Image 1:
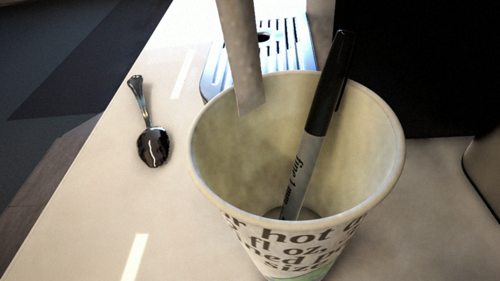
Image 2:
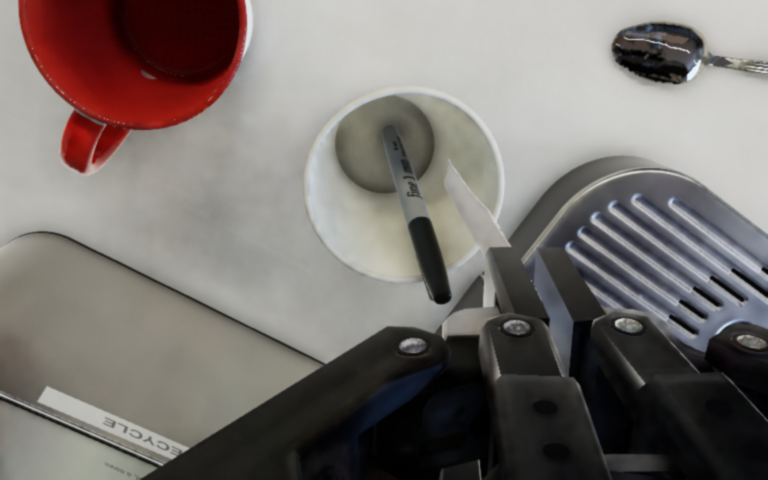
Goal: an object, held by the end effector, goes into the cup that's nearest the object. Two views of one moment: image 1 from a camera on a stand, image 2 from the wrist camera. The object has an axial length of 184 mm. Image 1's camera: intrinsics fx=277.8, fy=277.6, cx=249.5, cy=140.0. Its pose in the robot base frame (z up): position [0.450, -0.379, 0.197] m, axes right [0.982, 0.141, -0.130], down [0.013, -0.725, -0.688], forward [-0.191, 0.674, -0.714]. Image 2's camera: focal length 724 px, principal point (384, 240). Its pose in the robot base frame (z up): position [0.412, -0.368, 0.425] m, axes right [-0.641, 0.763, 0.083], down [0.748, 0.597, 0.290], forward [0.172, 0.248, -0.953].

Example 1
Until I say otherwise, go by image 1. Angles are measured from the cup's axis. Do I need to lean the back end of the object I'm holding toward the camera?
No.
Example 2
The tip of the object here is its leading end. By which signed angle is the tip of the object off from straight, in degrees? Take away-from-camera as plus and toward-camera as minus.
+4.3°
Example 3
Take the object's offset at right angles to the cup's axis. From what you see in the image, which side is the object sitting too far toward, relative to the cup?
The left
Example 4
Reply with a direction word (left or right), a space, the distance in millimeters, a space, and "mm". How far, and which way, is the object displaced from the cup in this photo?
left 14.9 mm
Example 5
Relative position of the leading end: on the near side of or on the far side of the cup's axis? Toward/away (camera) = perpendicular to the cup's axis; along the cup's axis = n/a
far side
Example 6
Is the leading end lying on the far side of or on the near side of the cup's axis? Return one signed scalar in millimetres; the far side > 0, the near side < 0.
13.4
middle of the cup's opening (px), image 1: (289, 128)
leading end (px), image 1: (252, 109)
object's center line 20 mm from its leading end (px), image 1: (247, 73)
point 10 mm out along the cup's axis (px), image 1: (288, 109)
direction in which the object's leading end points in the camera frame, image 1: [0.12, 0.63, 0.76]
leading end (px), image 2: (448, 175)
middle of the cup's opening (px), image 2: (405, 189)
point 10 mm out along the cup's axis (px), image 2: (407, 194)
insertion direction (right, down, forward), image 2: [-0.08, -0.29, 0.95]
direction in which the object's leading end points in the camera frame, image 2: [-0.01, -0.26, 0.97]
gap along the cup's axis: 0.9 mm
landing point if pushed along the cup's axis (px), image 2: (448, 175)
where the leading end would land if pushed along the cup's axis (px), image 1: (253, 111)
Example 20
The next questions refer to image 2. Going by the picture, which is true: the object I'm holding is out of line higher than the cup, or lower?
higher
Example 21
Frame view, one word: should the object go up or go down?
down
